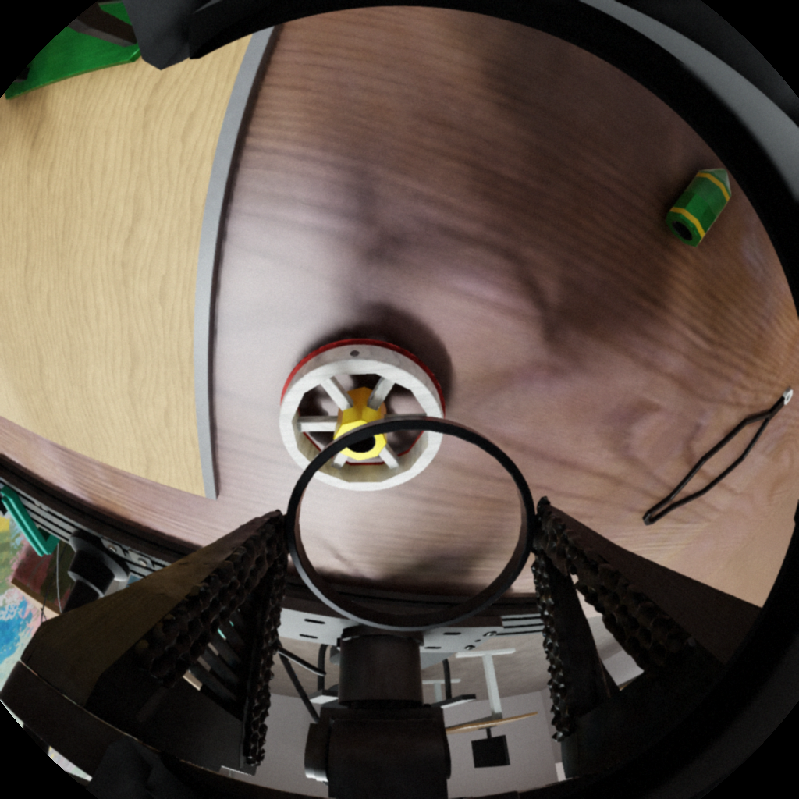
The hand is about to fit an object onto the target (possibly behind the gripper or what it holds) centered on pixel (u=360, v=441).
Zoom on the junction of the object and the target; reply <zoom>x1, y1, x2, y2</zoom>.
<zoom>110, 290, 530, 710</zoom>
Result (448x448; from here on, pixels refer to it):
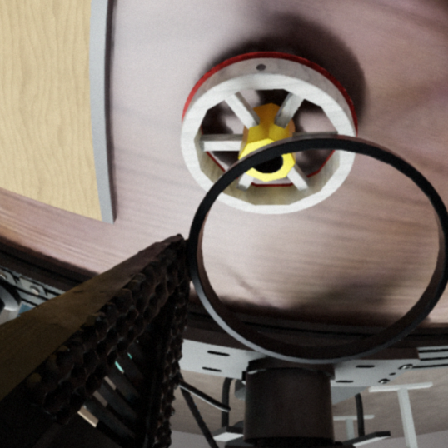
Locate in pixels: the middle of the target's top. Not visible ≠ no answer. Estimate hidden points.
[267, 161]
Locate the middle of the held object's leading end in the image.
[321, 260]
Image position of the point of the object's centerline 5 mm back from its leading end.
[322, 270]
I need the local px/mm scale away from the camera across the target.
2.2
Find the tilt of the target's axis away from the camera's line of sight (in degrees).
39
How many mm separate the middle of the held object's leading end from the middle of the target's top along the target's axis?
41.8 mm
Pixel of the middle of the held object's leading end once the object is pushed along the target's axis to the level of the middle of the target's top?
[313, 165]
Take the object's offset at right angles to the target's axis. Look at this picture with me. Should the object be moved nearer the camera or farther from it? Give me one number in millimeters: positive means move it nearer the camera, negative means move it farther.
+1.7 mm
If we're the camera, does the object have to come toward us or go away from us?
toward us
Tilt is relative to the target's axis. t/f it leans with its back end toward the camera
true
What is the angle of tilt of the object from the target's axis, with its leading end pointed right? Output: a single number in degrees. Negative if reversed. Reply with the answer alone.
3
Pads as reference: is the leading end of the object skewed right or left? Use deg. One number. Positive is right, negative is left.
0
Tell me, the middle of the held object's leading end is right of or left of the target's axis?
right
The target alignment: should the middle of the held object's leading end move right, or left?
left
